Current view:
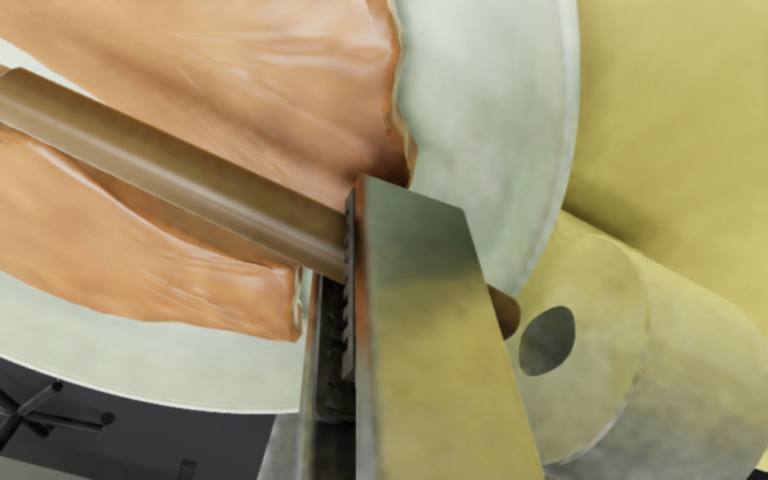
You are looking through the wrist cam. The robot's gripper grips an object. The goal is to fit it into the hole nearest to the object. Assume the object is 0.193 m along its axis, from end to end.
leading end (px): [508, 325]
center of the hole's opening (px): [545, 340]
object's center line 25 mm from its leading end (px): [407, 280]
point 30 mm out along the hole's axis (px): [430, 289]
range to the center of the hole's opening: 11.2 cm
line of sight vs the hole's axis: 55°
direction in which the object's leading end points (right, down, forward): [0.88, 0.41, 0.22]
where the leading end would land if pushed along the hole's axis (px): [549, 343]
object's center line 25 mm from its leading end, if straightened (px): [407, 281]
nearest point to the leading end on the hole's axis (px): [505, 323]

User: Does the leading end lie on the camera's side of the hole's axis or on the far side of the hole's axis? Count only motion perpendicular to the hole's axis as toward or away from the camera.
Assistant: camera's side

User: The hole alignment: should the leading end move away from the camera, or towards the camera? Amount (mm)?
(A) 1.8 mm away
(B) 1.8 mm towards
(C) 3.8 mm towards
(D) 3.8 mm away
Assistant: A

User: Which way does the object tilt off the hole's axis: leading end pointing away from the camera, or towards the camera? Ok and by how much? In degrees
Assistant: 0°
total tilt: 1°
